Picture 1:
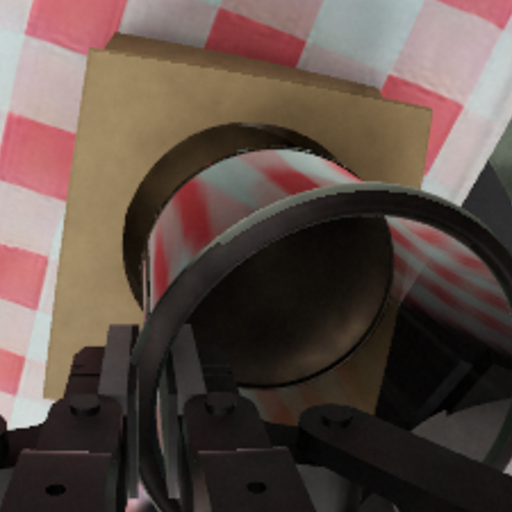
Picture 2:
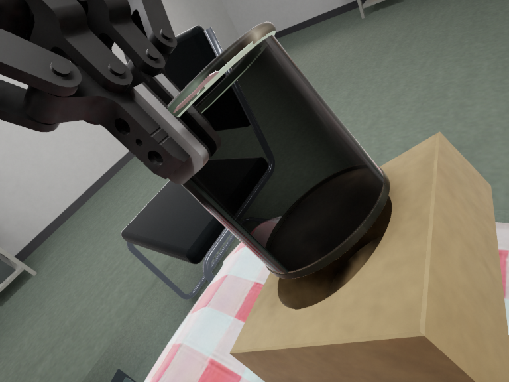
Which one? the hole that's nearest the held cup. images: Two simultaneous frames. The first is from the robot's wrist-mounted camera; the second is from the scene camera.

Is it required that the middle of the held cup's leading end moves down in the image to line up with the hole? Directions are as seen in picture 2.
yes
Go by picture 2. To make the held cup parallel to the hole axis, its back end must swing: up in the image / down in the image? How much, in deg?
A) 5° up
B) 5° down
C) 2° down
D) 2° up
B
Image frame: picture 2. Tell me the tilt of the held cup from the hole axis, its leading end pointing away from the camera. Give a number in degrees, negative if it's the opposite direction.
5
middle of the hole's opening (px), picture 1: x=248, y=246
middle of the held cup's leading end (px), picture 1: x=270, y=271
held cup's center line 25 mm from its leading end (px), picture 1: x=285, y=296
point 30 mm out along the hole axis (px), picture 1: x=266, y=261
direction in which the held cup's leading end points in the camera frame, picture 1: [-0.02, -0.26, 0.97]
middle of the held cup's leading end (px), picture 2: x=322, y=219
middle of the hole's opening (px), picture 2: x=328, y=244
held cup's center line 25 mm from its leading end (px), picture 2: x=294, y=188
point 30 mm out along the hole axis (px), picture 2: x=291, y=210
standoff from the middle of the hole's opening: 12.7 mm
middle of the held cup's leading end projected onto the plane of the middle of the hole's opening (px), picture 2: x=337, y=233
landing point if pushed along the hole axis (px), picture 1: x=263, y=264
